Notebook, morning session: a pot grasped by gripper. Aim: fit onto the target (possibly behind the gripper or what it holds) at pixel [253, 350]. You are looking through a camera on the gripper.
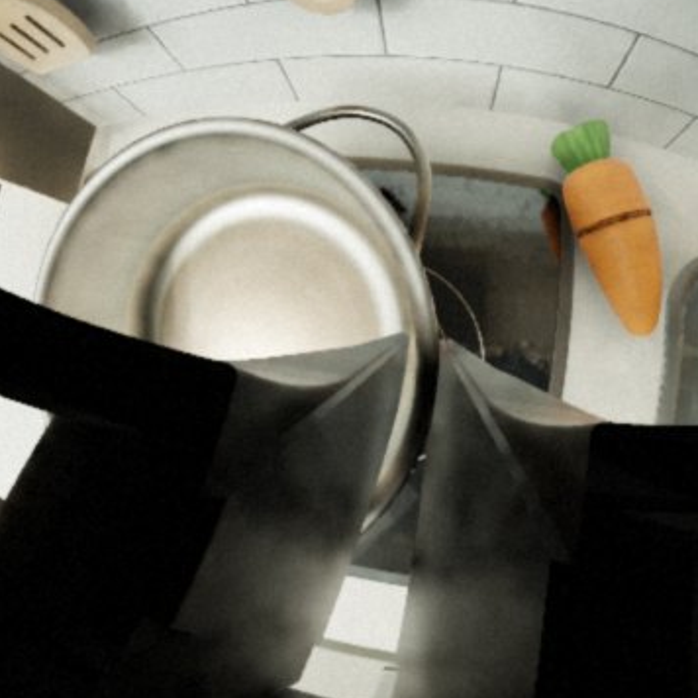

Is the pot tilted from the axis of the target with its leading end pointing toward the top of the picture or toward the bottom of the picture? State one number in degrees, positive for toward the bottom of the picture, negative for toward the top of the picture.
-8
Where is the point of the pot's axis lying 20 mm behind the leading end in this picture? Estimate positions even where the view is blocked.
[234, 347]
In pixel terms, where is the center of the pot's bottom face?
[259, 341]
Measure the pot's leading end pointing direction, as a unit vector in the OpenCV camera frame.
[0.29, -0.09, 0.95]
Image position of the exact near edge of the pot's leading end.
[399, 359]
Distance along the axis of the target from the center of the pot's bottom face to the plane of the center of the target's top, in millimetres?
38.3 mm
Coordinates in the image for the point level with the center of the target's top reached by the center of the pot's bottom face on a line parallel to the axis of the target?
[291, 346]
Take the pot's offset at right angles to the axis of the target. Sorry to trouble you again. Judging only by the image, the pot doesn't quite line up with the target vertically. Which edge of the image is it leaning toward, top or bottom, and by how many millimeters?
Top, 3.7 mm
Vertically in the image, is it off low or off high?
High
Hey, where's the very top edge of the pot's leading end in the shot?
[271, 204]
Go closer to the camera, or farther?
Farther.
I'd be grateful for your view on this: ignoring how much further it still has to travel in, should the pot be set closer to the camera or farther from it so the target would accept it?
farther
